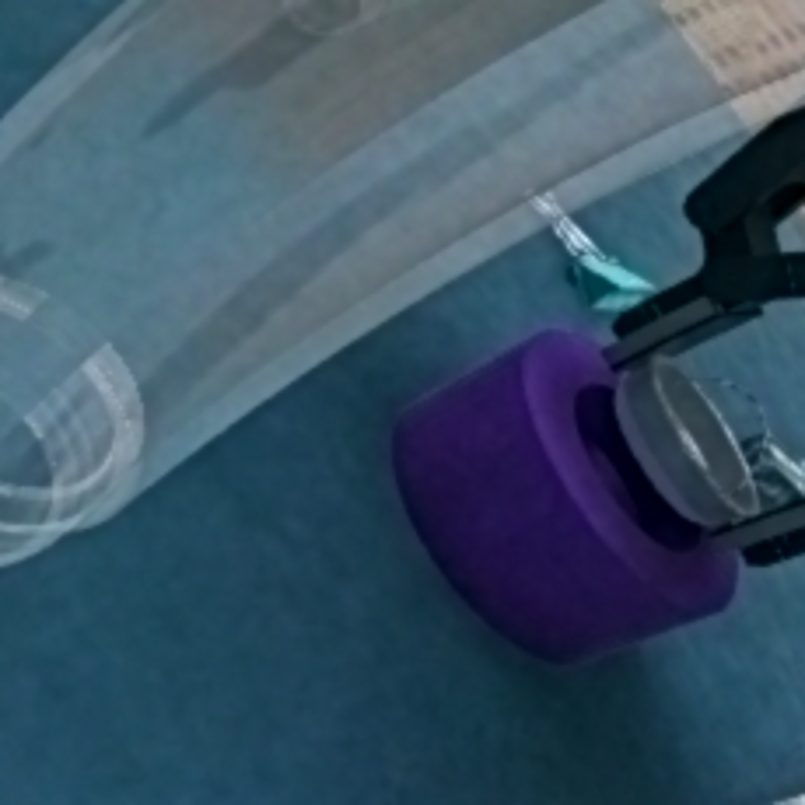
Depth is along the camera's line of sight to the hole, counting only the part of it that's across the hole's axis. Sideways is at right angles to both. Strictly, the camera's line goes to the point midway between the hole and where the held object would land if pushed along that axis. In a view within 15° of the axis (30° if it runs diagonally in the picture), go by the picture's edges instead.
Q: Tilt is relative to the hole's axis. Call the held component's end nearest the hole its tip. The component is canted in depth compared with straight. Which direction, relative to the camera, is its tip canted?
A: Toward the camera
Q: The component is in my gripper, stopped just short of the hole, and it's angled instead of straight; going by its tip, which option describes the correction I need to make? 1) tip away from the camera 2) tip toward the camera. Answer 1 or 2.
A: 1
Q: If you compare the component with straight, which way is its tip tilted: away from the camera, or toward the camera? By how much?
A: Toward the camera, 7 degrees
